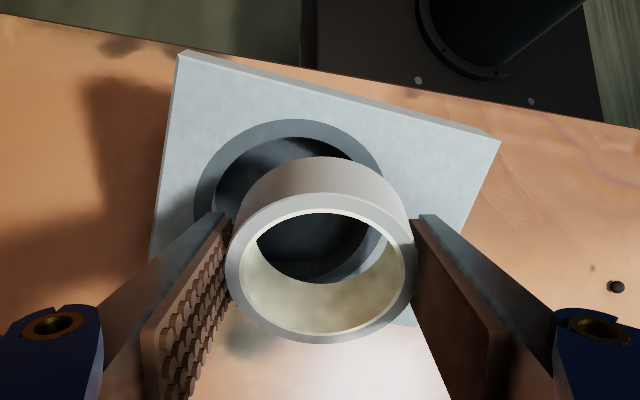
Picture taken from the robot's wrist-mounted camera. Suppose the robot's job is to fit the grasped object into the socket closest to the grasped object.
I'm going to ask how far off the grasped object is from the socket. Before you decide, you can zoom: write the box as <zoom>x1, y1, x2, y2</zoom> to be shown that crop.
<zoom>150, 50, 500, 400</zoom>
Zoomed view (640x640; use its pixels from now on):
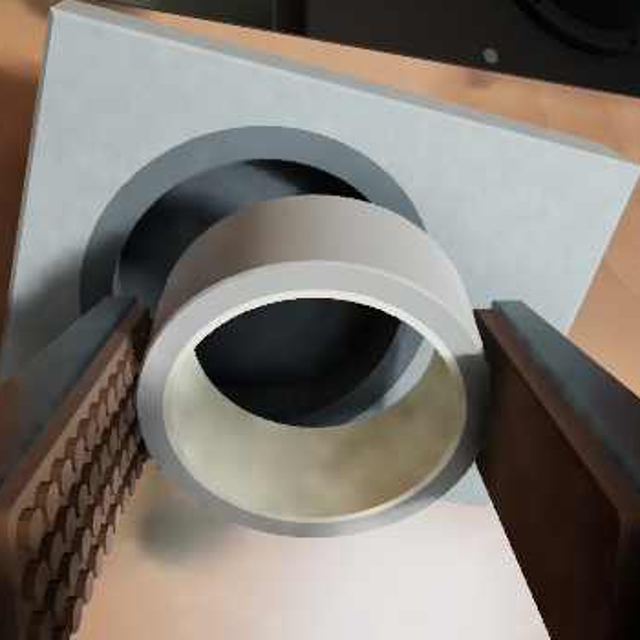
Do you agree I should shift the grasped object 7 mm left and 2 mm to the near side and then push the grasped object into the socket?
Not yet. Swing the grasped object's tail end 8 degrees right and 5 degrees to the near side, pivoting on its leading end. Then make that move, and guide it straight in.
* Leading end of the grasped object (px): (314, 334)
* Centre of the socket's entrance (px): (262, 301)
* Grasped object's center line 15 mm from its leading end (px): (314, 400)
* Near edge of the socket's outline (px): (229, 162)
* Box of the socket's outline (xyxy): [113, 159, 405, 423]
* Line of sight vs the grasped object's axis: 35 degrees
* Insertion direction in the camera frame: [-0.13, -0.40, 0.91]
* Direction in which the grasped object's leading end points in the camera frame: [0.00, -0.51, 0.86]
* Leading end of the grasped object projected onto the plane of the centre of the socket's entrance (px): (305, 301)
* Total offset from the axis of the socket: 7 mm
